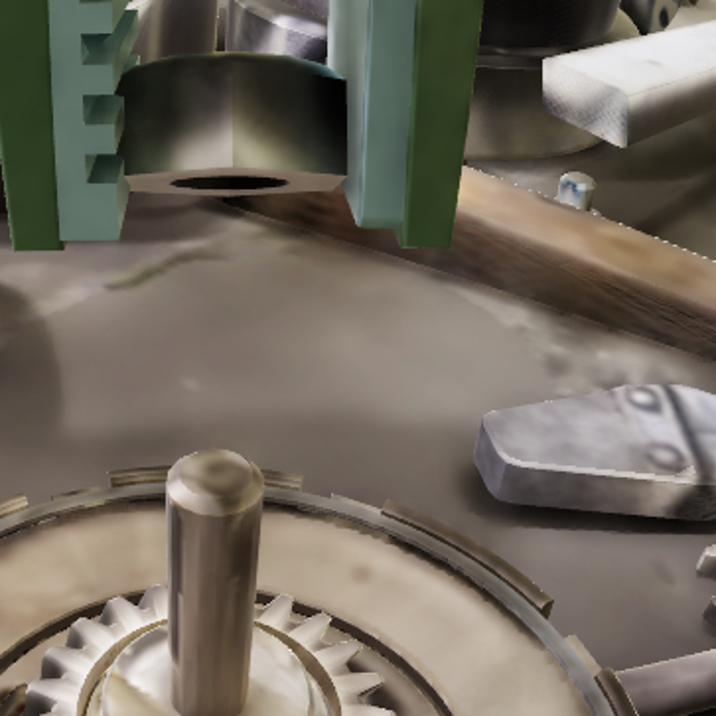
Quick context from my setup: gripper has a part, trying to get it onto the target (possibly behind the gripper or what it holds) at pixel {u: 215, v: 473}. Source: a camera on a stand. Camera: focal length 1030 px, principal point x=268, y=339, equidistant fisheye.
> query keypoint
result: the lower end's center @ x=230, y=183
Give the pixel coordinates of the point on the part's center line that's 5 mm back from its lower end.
x=229, y=118
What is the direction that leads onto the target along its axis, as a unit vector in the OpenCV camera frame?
[-0.06, 0.82, 0.56]
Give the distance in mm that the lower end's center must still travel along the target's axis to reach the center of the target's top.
29 mm
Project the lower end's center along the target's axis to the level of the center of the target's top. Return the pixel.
x=218, y=471
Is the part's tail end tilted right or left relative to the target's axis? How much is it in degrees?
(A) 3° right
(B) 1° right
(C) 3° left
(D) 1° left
C
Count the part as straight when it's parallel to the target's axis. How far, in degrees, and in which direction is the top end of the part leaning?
3° to the left
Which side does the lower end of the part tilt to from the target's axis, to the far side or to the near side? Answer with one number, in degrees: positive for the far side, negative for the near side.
-32
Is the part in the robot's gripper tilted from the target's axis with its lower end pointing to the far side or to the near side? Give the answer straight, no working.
near side
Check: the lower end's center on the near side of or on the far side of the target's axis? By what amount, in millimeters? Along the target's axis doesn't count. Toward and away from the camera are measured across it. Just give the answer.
0 mm
